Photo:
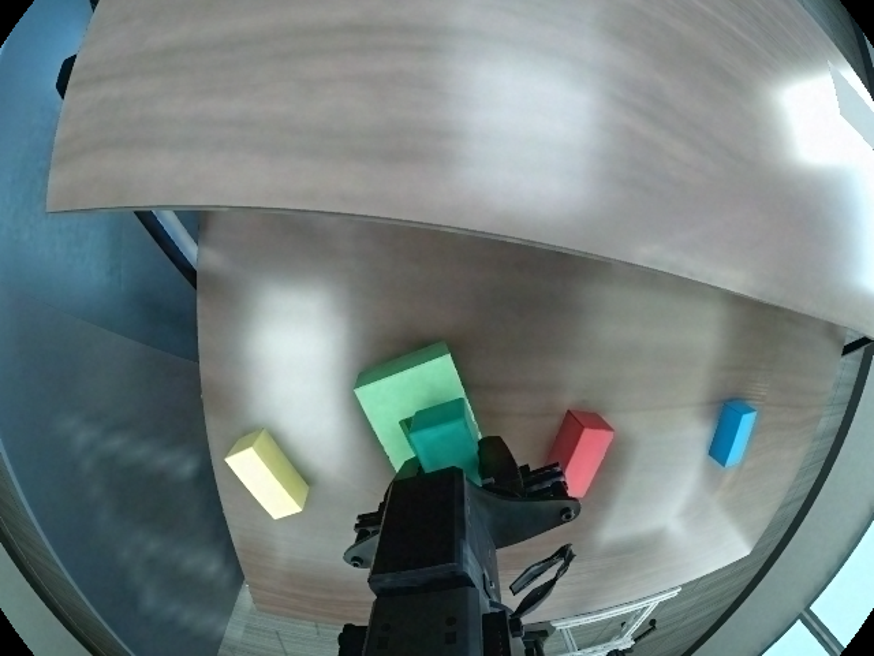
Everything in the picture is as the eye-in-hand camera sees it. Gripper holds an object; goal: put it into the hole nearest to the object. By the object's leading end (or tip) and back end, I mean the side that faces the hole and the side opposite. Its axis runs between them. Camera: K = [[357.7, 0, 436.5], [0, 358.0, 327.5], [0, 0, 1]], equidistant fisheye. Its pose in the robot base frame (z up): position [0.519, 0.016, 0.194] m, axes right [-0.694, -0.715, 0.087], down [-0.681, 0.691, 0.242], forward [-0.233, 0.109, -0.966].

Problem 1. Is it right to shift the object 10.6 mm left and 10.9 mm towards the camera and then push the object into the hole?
Not yet. That move goes the wrong way. Tilt the object's back end 7° right and 6° away from the camera, pivoting on its leading end. Shift the object 10.6 mm left and 10.9 mm away from the camera. Then push it straight in.

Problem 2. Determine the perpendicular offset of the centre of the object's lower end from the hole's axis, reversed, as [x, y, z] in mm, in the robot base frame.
[-3.2, 14.9, 0.0]

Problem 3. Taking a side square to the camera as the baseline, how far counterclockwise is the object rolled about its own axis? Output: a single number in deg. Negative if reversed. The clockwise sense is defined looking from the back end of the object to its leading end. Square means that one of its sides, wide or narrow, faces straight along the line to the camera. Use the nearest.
20

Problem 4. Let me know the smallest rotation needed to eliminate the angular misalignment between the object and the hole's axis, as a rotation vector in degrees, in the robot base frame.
[3, -9, 0]

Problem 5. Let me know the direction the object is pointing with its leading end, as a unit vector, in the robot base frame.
[-0.16, -0.05, -0.99]
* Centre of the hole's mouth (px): [439, 452]
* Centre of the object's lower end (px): [456, 449]
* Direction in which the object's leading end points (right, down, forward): [0.06, -0.17, 0.98]
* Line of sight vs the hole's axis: 34°
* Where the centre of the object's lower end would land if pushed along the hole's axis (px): [452, 434]
